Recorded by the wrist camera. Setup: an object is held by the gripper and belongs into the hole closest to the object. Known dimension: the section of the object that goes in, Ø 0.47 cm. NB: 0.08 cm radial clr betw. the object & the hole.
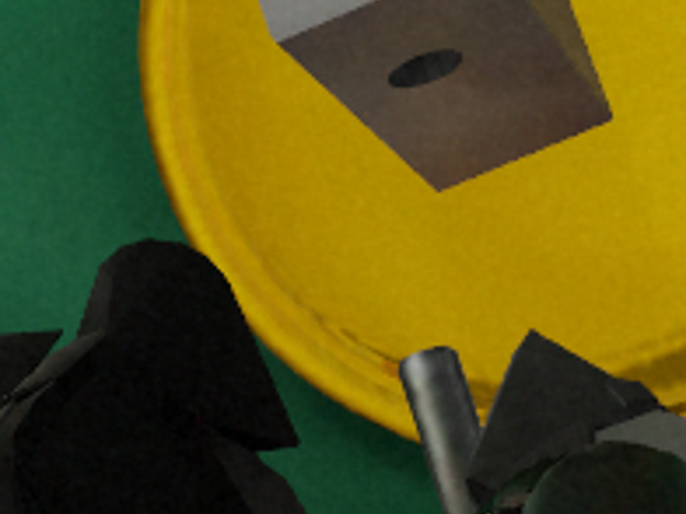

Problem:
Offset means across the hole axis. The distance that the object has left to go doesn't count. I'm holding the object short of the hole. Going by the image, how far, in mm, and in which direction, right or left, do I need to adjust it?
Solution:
7 mm, right

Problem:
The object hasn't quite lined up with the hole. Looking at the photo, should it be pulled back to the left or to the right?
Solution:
It should be pulled back to the right.
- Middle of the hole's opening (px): (425, 69)
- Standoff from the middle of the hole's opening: 23 mm
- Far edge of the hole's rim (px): (429, 83)
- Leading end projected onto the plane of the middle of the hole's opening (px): (333, 88)

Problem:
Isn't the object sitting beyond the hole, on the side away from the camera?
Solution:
No

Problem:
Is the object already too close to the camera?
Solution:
Yes
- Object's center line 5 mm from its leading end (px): (444, 415)
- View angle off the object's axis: 82°
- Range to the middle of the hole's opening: 20.1 cm
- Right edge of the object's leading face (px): (454, 343)
